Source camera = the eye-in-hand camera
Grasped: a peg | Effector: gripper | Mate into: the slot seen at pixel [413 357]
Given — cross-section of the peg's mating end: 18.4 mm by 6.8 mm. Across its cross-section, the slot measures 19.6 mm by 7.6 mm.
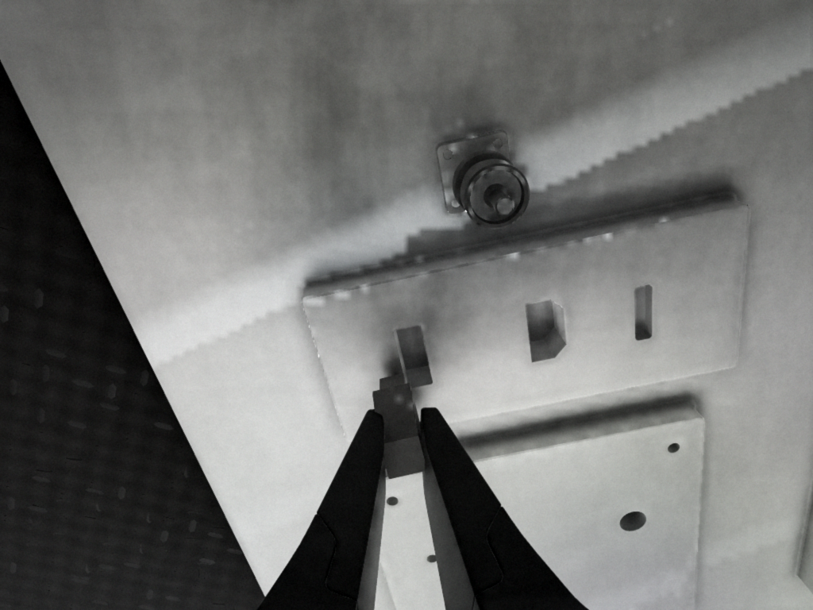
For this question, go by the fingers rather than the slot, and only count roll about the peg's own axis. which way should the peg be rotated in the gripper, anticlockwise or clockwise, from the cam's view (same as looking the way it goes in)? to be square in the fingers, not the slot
clockwise
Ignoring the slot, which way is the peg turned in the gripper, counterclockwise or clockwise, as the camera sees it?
It's turned counterclockwise in the gripper.
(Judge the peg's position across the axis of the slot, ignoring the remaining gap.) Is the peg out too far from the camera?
Yes
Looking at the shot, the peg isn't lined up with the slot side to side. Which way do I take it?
Right
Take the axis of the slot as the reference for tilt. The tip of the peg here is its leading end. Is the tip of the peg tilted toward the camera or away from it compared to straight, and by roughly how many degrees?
Away from the camera, 7.7°
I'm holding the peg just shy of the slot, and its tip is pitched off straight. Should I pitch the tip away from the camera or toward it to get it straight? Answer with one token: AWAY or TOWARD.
TOWARD
